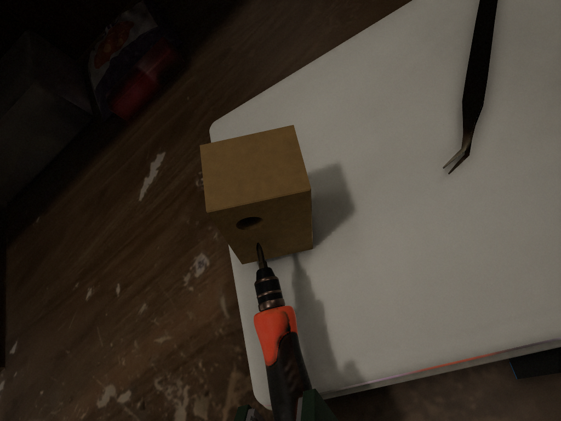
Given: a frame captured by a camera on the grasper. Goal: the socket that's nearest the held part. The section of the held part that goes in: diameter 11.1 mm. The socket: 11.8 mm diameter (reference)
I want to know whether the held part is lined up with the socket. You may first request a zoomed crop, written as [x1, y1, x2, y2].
[160, 160, 330, 330]
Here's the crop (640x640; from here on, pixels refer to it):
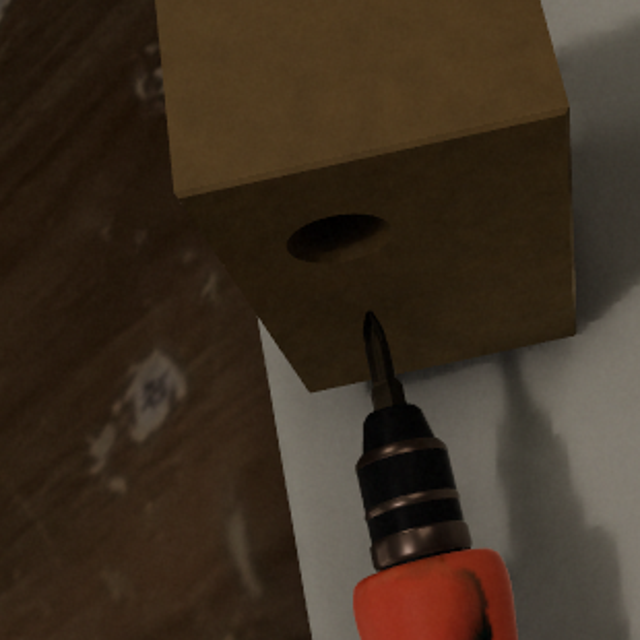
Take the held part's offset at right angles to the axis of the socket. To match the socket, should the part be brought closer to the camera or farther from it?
Closer
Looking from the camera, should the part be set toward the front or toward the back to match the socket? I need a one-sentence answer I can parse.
It should be set toward the front.
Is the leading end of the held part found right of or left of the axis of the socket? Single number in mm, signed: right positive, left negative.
+1.9
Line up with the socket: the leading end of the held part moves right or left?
Left
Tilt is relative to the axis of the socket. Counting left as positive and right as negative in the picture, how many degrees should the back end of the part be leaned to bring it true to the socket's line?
3°
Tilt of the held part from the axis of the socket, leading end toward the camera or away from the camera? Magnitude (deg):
4 deg toward
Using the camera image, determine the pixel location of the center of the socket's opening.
[340, 239]
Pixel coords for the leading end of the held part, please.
[369, 311]
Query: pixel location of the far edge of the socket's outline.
[344, 261]
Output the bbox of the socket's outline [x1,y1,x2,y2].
[286, 213, 392, 263]
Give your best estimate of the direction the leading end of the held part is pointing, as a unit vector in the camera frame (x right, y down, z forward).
[-0.23, -0.89, 0.38]
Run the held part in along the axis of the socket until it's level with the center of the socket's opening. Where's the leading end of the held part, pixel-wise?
[367, 301]
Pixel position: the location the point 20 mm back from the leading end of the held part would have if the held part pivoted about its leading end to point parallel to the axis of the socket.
[396, 469]
